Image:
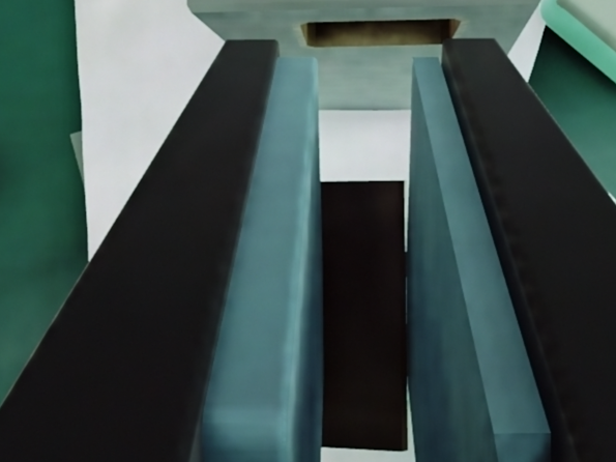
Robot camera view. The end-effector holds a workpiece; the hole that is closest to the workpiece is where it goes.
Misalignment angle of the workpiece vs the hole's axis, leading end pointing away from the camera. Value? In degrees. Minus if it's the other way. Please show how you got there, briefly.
Leading end at (358, 180)
20 mm back along its center line: (360, 406)
If it were straight, that would be at (360, 408)
The difference has a component of 1.5 px further from the camera
At about 2.82 px/mm, that's 1.5 / 2.82 = 0.5 mm
Its back end leans asin(0.5 / 20) = 1° that way, so its leading end points nearer to the camera
=> -1
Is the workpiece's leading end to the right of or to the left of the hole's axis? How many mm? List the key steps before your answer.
Leading end at (358, 180), hole at (379, 34)
Gap along the axis ≈ 13.3 mm
Pushed straight in, it lands at (356, 33)
Its miss has a component of 22.2 px to the left
Scale that way ≈ 11.03 px/mm
Offset = 22.2 / 11.03 = 2.0 mm
=> left, 2.0 mm
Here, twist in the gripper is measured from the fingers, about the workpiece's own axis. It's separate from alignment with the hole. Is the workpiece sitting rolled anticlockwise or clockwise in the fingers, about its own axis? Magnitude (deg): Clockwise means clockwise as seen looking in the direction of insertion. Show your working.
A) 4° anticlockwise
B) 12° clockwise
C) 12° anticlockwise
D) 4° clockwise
Across its leading end, its midline runs from (310, 181) to (407, 180)
Square in the fingers, that would run from (308, 181) to (407, 180)
So it's rolled about 12° anticlockwise
=> C
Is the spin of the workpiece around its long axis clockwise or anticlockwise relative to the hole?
anticlockwise
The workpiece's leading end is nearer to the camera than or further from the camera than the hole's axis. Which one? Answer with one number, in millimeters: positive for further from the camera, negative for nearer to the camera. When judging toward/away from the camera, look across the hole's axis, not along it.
-0.5
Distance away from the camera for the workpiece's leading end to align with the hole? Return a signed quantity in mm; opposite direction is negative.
0.5
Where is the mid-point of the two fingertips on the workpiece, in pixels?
(360, 211)
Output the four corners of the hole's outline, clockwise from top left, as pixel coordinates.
(291, 22), (462, 18), (455, 44), (308, 47)
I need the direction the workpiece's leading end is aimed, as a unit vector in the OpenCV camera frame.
[-0.01, -1.00, 0.04]
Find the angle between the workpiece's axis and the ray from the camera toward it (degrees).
90°
